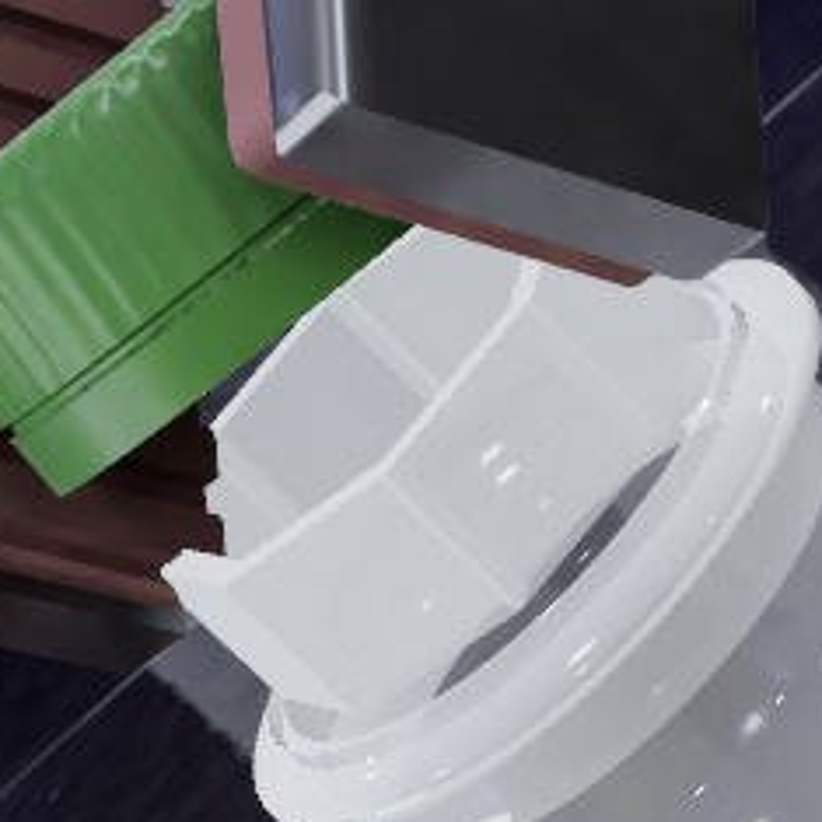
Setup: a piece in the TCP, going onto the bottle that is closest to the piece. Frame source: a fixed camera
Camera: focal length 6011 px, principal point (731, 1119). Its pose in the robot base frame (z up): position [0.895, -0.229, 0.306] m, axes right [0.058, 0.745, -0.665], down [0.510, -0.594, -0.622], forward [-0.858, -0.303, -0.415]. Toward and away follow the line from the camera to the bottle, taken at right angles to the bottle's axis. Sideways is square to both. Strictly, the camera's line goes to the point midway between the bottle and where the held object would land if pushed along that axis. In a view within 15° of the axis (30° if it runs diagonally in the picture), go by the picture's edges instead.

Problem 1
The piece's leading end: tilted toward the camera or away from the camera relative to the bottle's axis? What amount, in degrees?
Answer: toward, 13.9°
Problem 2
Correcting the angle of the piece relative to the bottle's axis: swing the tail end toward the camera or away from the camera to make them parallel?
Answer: toward
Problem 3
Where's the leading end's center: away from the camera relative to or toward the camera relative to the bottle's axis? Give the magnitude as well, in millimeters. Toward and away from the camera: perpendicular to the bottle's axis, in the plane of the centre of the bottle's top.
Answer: toward, 6 mm
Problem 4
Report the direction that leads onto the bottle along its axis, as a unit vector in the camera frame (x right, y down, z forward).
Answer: [0.66, 0.62, 0.41]
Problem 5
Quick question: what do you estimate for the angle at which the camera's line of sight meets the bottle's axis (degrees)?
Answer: 72.9°
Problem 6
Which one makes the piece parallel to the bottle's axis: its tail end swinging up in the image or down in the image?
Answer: down
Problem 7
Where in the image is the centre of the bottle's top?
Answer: (356, 375)
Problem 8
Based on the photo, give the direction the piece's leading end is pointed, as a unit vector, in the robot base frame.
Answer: [0.26, -0.05, -0.96]
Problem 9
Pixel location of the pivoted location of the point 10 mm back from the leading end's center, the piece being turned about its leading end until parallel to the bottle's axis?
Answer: (164, 92)
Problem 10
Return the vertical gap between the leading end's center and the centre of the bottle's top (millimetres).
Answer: 5 mm
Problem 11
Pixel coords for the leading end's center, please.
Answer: (341, 266)
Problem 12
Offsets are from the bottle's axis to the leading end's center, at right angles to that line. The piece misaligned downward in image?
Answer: No
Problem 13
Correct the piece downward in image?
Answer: Yes
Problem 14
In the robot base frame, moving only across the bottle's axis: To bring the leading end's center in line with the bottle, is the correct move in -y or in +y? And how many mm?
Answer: -y, 4 mm
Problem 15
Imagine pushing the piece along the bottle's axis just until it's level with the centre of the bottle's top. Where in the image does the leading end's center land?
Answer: (432, 356)
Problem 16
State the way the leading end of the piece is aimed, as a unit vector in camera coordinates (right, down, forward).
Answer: [0.62, 0.76, 0.19]
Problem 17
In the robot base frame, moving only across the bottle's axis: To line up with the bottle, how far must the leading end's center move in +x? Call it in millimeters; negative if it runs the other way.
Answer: -5
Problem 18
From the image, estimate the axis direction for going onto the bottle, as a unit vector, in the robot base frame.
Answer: [0.00, 0.00, -1.00]
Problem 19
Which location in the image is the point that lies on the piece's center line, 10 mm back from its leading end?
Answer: (181, 66)
